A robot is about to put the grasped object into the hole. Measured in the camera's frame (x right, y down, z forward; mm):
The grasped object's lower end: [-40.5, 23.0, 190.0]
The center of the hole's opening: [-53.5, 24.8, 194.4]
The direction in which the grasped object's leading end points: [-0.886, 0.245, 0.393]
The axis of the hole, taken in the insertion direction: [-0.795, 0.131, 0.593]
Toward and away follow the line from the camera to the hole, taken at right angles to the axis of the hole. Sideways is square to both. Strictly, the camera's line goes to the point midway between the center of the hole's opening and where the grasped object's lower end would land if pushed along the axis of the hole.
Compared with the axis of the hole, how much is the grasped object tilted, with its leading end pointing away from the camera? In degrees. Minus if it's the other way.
-12

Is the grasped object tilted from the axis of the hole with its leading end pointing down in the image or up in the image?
down

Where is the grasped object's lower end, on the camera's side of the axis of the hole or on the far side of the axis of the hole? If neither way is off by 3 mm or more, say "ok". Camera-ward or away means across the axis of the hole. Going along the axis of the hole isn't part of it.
far side
